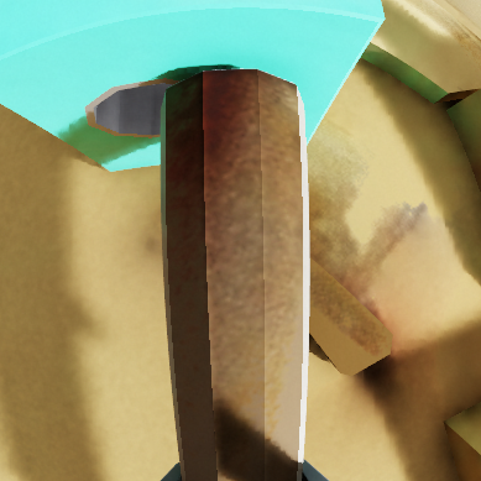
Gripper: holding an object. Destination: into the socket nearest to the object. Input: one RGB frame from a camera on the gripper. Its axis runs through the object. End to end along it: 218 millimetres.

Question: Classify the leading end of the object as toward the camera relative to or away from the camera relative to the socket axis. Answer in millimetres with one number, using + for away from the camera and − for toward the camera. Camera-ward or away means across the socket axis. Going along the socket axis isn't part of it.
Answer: -14

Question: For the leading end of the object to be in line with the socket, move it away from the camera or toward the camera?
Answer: Away
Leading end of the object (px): [231, 101]
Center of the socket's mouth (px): [156, 113]
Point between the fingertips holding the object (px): [241, 474]
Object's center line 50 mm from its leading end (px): [236, 288]
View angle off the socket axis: 64 deg
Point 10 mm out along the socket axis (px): [155, 142]

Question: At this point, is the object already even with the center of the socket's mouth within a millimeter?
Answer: No
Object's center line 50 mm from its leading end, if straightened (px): [235, 288]
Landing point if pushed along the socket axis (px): [231, 89]
